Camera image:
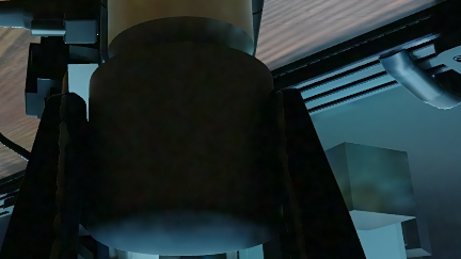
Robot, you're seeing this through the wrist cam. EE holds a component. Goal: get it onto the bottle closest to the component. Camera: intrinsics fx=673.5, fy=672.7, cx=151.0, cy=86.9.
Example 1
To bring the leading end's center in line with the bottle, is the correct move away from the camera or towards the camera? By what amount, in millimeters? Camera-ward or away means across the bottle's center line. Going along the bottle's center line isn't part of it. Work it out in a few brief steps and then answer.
Leading end at (180, 87), bottle at (180, 57)
Gap along the axis ≈ 5.8 mm
Pushed straight on, it lands at (179, 58)
Its miss has a component of 0.8 px away from the camera
Scale that way ≈ 2.46 px/mm
Offset = 0.8 / 2.46 = 0.3 mm
Answer: 0.3 mm towards
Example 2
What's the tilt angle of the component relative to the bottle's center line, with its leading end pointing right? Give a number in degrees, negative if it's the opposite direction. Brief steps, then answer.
Leading end at (180, 87)
20 mm back along its center line: (183, 197)
If it were straight, that would be at (184, 199)
The difference has a component of 0.9 px left
At about 6.12 px/mm, that's 0.9 / 6.12 = 0.1 mm
Its tail end leans asin(0.1 / 20) = 0° that way
Answer: 0
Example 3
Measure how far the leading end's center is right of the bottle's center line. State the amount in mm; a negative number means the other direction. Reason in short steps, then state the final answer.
Leading end at (180, 87), bottle at (180, 57)
Gap along the axis ≈ 5.8 mm
Pushed straight on, it lands at (179, 58)
Its miss has a component of 1.3 px left
Scale that way ≈ 5.58 px/mm
Offset = 1.3 / 5.58 = 0.2 mm
Answer: -0.2
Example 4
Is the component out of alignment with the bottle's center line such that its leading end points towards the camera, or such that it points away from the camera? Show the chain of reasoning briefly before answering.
Leading end at (180, 87)
20 mm back along its center line: (183, 197)
If it were straight, that would be at (184, 199)
The difference has a component of 1.4 px towards the camera
At about 1.53 px/mm, that's 1.4 / 1.53 = 0.9 mm
Its tail end leans asin(0.9 / 20) = 3° that way, so its leading end points away from the camera
Answer: away
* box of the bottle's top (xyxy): [109, 22, 254, 86]
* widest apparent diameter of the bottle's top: 145 px
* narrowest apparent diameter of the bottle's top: 64 px
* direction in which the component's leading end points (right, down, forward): [0.00, -0.90, 0.44]
